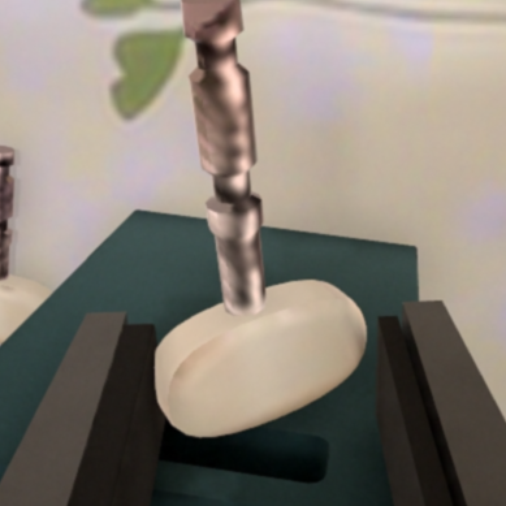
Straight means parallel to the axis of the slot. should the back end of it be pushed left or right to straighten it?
right

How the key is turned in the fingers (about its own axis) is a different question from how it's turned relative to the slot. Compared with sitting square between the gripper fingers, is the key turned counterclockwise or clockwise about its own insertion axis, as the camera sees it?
Counterclockwise

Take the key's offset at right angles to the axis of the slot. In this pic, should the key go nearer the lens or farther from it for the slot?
Nearer

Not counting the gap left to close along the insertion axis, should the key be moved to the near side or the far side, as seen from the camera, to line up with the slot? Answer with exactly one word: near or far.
near

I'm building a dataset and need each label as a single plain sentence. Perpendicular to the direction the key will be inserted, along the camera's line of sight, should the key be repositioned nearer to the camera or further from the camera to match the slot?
It should be repositioned nearer to the camera.

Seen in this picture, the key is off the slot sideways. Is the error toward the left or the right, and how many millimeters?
Toward the right, 6 mm

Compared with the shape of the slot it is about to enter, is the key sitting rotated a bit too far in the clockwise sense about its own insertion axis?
No

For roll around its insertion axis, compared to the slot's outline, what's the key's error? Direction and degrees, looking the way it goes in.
Counterclockwise 36°

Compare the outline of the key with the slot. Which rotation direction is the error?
Counterclockwise

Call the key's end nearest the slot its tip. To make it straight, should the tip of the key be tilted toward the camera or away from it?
The tip should be tilted 7° toward the camera.
